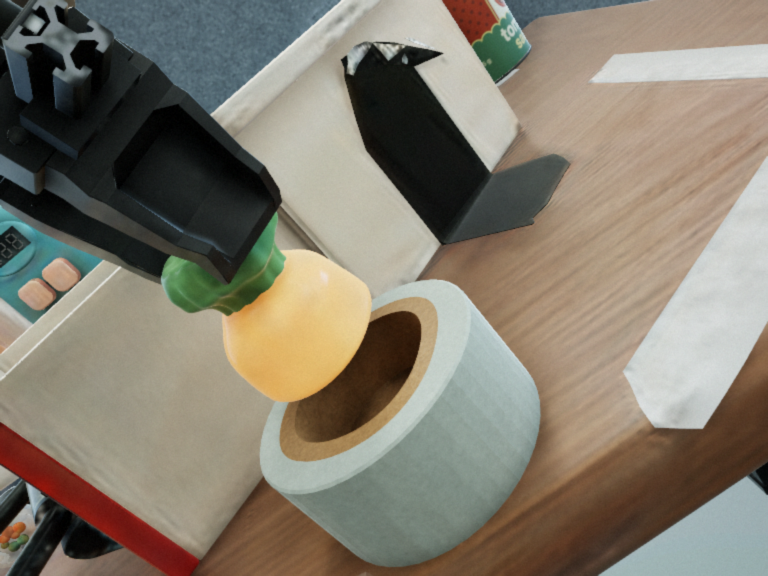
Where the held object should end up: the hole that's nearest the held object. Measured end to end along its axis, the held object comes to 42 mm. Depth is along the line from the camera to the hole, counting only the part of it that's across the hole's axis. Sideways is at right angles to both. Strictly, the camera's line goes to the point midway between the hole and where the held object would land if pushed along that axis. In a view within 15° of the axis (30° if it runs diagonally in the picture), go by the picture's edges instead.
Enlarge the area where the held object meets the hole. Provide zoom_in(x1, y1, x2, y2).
zoom_in(150, 240, 420, 510)
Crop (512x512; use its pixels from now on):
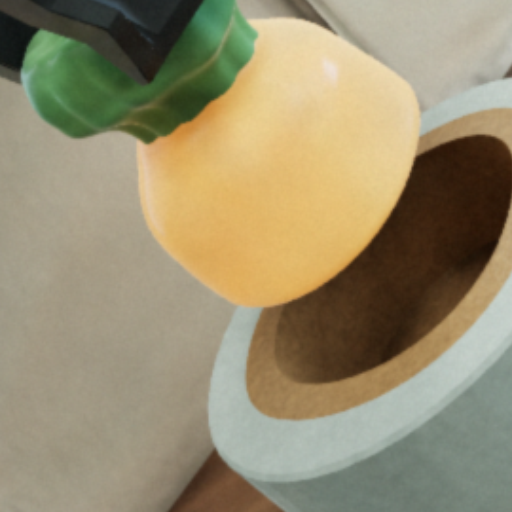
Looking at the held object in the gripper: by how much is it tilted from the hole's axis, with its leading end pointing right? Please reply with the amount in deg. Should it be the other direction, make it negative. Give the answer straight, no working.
5
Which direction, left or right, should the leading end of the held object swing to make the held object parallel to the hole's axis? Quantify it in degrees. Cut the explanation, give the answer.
left, 5°
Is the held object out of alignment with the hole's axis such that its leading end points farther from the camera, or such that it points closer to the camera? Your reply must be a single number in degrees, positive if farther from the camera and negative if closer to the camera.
6
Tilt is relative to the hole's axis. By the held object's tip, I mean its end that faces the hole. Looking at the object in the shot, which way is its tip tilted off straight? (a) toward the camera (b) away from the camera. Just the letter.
b
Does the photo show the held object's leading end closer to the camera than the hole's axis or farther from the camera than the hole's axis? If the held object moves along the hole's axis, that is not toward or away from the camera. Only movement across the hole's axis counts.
farther
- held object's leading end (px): [323, 191]
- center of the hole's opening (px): [393, 251]
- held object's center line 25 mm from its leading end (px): [191, 83]
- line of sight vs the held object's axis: 62°
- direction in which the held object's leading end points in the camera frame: [0.63, 0.61, 0.49]
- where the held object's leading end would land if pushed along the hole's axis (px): [361, 229]
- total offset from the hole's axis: 1.24 cm
